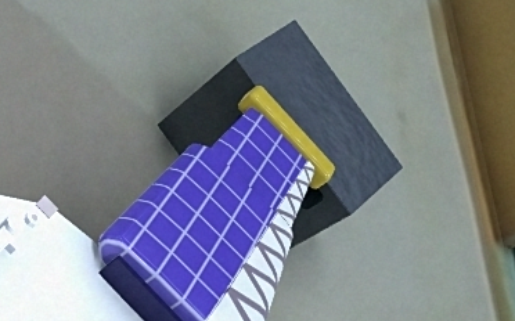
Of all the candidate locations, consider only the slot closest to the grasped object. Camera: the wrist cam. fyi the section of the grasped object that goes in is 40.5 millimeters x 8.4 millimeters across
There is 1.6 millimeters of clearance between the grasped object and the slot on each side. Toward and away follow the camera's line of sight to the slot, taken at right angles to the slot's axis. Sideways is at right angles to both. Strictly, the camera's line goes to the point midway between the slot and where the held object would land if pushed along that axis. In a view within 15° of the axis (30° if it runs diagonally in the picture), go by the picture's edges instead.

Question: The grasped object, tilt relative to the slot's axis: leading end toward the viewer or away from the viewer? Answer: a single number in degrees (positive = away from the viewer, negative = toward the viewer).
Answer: 12
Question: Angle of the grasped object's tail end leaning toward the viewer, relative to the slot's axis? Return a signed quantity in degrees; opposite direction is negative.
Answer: 12
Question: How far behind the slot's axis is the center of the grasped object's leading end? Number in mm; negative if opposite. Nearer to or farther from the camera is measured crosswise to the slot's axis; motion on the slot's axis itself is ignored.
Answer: -17.1
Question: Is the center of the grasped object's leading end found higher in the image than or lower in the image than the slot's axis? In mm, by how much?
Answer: 5.0 mm higher
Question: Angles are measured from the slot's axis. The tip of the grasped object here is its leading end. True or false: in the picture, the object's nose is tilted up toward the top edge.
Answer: True
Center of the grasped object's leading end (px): [290, 131]
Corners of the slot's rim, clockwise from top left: [235, 116], [254, 101], [325, 198], [304, 211]
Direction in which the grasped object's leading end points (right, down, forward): [0.43, -0.53, 0.73]
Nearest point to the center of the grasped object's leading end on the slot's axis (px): [269, 165]
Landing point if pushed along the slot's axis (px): [301, 123]
